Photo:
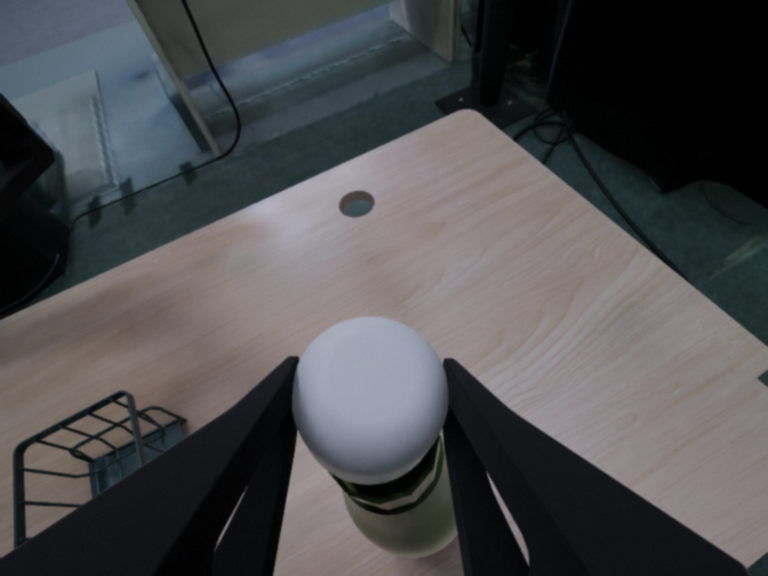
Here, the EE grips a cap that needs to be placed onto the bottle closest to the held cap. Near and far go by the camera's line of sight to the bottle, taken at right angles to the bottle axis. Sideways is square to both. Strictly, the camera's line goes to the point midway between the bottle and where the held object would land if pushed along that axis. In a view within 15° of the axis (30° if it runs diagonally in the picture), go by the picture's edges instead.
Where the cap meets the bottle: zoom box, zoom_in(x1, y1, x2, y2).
zoom_in(270, 290, 540, 560)
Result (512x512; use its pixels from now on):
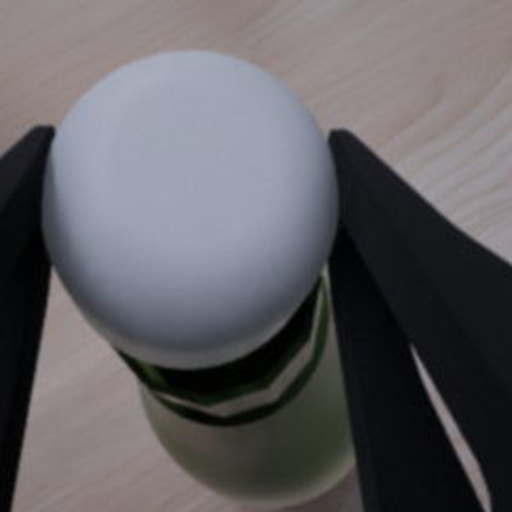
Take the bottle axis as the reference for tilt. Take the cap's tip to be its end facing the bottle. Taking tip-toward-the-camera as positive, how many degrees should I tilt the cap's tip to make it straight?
5 degrees
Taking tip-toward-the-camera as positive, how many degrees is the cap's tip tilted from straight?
-5 degrees
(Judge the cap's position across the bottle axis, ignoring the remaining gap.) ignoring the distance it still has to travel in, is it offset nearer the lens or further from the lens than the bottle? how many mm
further from the lens, 7.8 mm
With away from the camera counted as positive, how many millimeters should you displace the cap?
-7.8 mm
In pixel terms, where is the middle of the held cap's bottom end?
(188, 225)
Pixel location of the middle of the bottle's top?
(207, 278)
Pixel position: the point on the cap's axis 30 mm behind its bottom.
(194, 165)
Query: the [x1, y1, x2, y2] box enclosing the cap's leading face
[57, 106, 317, 368]
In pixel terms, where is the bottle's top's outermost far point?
(157, 184)
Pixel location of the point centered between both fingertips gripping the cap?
(192, 157)
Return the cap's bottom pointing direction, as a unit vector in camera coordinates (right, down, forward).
[-0.06, 0.52, 0.85]
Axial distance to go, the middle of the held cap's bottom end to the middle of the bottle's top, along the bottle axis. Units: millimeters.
Can't tell exactly from nearly end-on: roughly 1 to 15 mm. A look from the side would settle it.
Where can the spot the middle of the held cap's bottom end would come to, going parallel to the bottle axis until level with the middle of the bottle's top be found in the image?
(193, 234)
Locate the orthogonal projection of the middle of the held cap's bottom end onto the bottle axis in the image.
(203, 271)
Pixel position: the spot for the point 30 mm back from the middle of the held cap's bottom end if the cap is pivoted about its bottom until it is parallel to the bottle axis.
(156, 163)
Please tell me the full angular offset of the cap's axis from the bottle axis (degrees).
10°
